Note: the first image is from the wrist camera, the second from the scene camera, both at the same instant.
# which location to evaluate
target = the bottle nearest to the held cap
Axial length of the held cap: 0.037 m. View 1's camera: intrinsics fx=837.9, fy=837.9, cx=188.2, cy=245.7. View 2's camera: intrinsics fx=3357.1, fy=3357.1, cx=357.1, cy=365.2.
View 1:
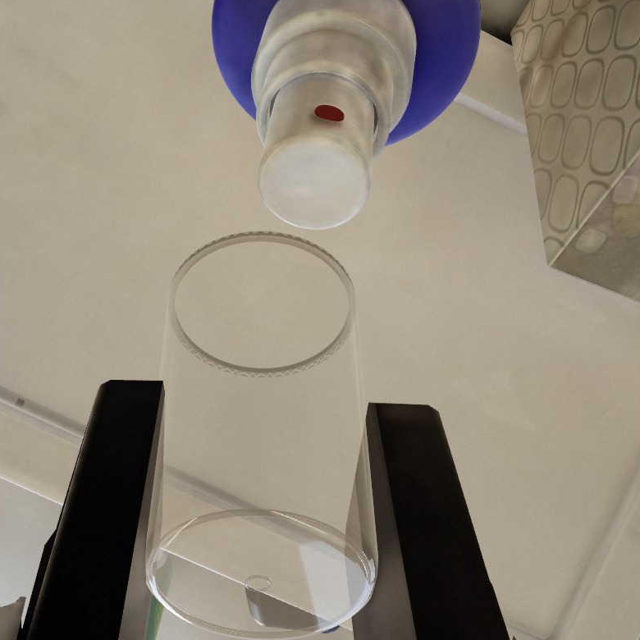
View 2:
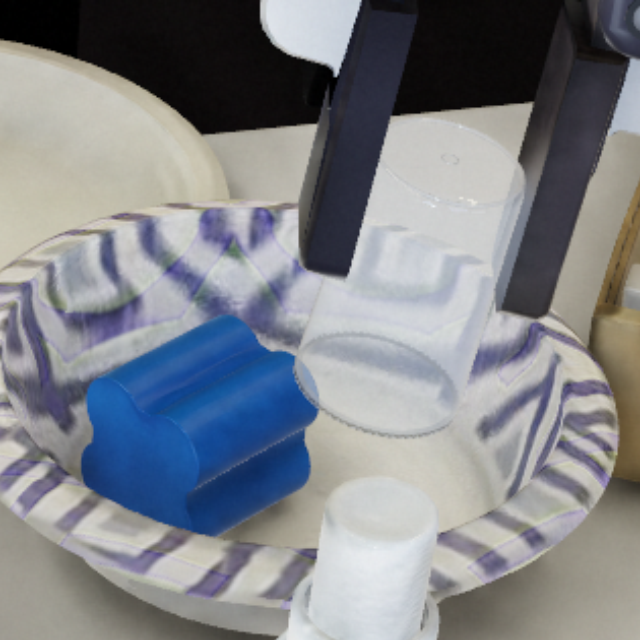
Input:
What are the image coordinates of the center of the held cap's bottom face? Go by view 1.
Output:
(261, 306)
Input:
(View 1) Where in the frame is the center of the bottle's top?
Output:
(311, 186)
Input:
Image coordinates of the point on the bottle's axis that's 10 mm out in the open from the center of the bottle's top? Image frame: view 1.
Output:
(303, 226)
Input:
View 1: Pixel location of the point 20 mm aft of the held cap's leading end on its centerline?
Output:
(259, 433)
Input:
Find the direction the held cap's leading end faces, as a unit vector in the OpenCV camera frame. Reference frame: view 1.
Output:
[0.08, -0.60, 0.79]
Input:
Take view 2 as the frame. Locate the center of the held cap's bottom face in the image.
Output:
(376, 384)
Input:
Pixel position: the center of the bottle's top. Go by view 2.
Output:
(383, 508)
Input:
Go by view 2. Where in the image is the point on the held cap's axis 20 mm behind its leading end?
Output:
(415, 265)
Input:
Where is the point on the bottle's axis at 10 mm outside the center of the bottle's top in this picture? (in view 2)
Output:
(391, 450)
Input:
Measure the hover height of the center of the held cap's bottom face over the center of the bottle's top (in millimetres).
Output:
23.3
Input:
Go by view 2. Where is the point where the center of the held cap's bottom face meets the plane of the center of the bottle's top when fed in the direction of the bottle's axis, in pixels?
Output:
(358, 520)
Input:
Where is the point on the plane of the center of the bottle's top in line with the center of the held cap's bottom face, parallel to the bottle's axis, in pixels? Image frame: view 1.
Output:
(286, 203)
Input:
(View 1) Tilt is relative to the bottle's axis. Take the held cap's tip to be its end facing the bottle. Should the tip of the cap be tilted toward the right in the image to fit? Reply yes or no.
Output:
yes
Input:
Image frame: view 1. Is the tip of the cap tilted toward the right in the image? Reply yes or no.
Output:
no
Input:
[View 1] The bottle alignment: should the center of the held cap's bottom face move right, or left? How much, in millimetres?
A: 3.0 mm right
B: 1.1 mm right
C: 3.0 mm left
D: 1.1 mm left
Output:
A
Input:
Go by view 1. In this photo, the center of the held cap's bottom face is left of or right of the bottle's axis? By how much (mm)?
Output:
3.0 mm left
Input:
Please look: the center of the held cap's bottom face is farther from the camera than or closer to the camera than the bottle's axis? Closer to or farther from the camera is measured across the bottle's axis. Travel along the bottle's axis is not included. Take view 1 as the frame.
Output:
Farther
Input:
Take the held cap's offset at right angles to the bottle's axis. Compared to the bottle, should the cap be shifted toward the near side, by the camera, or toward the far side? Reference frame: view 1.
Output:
Toward the near side, 3.7 mm.
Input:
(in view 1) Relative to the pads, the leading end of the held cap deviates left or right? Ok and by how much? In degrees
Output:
1 degree left
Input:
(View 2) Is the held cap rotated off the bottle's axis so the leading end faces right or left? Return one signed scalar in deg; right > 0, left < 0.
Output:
-9
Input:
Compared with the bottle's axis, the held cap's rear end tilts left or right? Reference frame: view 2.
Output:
Right
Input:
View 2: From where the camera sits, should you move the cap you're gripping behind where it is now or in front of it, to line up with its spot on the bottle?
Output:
Behind
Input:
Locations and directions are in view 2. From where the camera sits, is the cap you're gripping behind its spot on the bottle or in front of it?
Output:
In front
